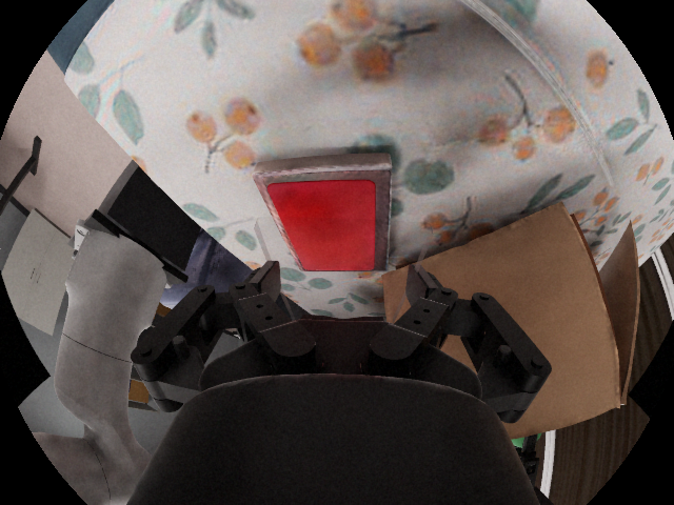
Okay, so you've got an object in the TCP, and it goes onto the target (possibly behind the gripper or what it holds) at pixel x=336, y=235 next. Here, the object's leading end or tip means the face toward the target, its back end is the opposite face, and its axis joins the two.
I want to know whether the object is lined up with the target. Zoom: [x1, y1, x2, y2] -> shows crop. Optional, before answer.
[160, 120, 420, 380]
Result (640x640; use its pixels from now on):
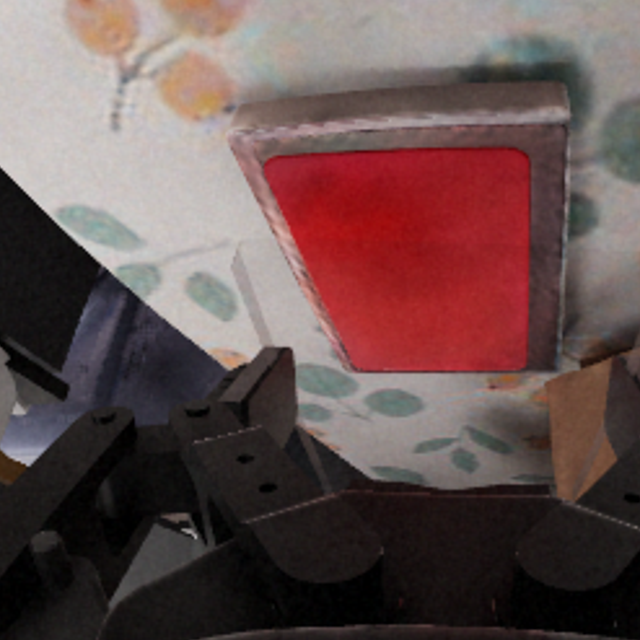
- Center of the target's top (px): (434, 285)
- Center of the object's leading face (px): (454, 413)
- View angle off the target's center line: 55°
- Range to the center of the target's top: 18.1 cm
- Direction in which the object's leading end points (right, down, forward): [0.04, -0.80, 0.60]
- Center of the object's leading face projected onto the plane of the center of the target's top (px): (459, 285)
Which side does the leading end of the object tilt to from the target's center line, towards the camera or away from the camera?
Away
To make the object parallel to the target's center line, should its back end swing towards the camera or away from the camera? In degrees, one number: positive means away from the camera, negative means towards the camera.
5
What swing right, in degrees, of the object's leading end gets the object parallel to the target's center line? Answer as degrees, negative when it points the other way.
1
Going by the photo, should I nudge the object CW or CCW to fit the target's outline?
Nudge it 6° CCW.
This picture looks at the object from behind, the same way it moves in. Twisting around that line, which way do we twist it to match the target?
Counterclockwise.
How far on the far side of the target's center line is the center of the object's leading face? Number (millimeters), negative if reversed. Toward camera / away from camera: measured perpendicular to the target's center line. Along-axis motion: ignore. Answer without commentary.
-0.7
